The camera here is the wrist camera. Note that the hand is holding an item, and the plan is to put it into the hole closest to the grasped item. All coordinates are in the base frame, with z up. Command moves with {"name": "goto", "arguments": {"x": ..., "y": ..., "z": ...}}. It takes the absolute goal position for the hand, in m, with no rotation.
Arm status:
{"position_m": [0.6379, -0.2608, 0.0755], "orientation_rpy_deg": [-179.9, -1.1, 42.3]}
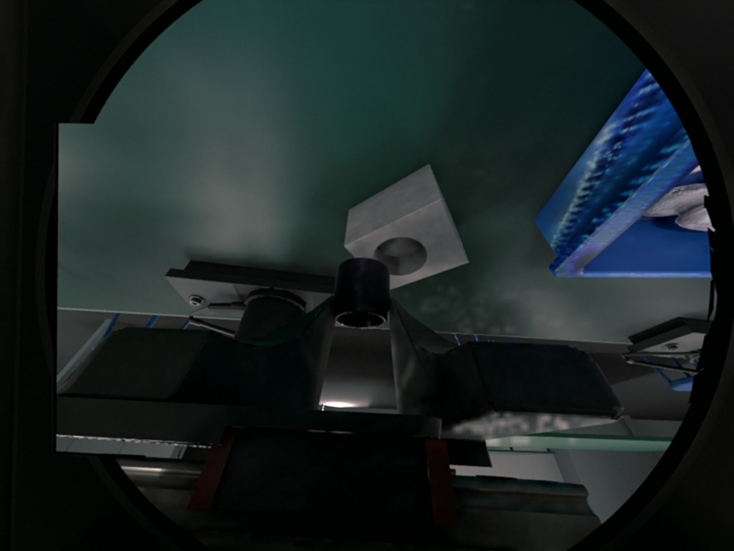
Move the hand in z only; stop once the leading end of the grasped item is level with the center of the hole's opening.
{"name": "goto", "arguments": {"x": 0.6379, "y": -0.2608, "z": 0.0630}}
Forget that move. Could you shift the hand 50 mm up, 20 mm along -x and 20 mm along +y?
{"name": "goto", "arguments": {"x": 0.6179, "y": -0.2408, "z": 0.1255}}
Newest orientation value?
[-179.9, -1.1, 42.3]
